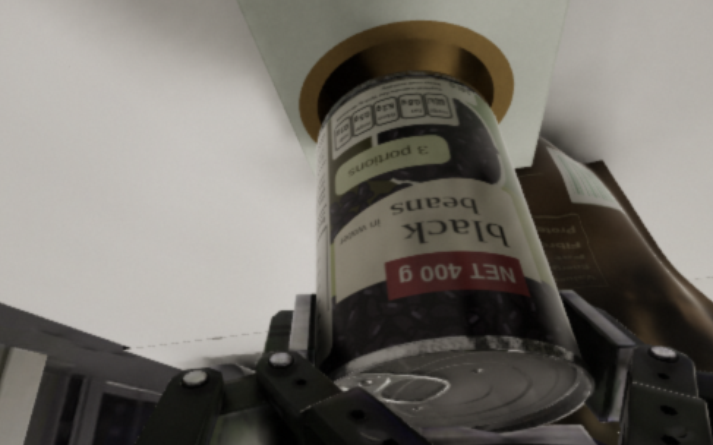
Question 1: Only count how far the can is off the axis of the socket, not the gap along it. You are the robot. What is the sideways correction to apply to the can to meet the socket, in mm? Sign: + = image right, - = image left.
+1.1 mm
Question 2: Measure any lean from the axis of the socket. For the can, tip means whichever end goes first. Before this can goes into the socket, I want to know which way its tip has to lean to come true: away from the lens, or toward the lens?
Toward the lens
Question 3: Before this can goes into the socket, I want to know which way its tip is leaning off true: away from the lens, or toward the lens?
Away from the lens
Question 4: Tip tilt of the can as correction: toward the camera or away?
As correction, the tip should be tilted 9.6° toward the camera.
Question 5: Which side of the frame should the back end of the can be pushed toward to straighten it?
Left
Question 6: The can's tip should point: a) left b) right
b
